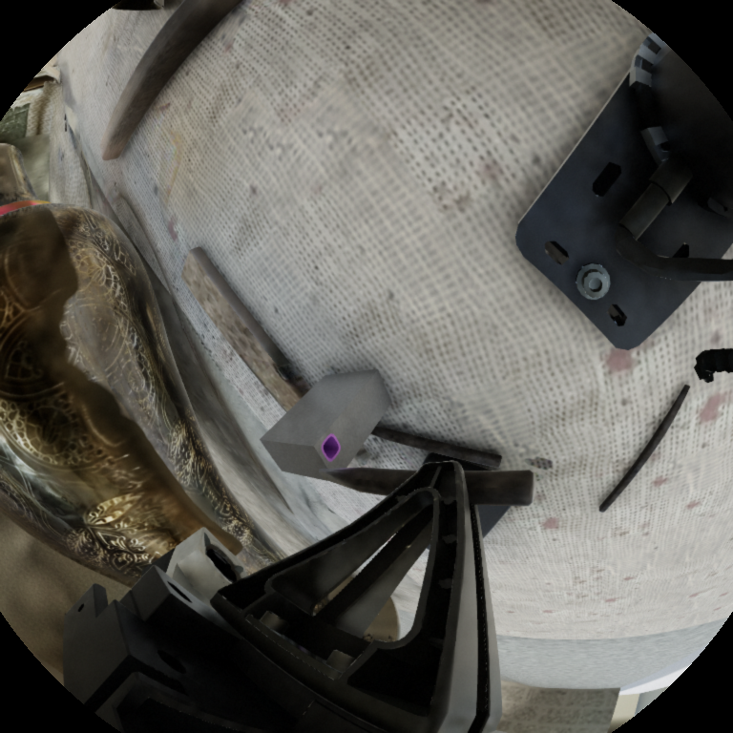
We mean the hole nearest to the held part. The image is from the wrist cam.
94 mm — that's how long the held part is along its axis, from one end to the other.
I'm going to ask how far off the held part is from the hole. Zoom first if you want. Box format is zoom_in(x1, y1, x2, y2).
zoom_in(270, 410, 390, 530)
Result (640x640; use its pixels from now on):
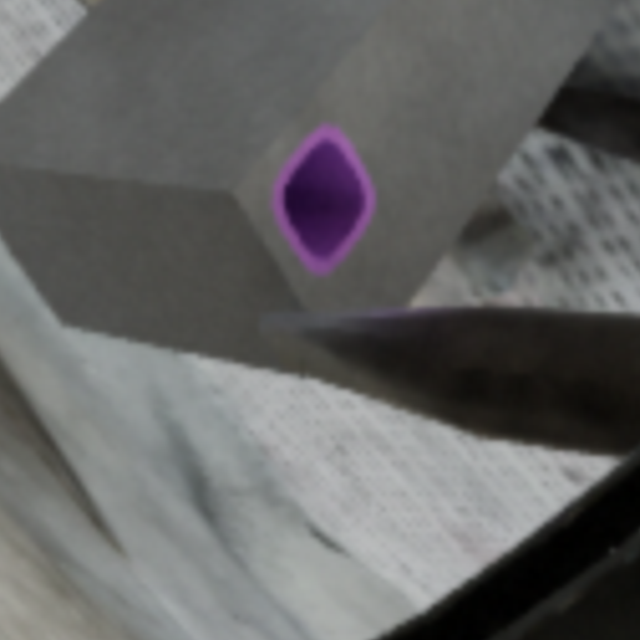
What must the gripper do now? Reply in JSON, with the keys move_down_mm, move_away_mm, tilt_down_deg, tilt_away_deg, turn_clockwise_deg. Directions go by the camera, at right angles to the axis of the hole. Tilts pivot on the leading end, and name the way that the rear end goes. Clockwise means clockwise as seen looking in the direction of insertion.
{"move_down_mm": -13.5, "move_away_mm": 6.1, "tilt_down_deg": 2, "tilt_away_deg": 9, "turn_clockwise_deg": 0}
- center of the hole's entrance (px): [324, 199]
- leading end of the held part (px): [281, 343]
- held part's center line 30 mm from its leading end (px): [523, 374]
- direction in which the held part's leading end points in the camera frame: [-0.70, 0.18, 0.69]
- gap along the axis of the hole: 2.7 mm
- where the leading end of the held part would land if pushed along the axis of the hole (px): [260, 339]
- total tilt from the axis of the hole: 9°
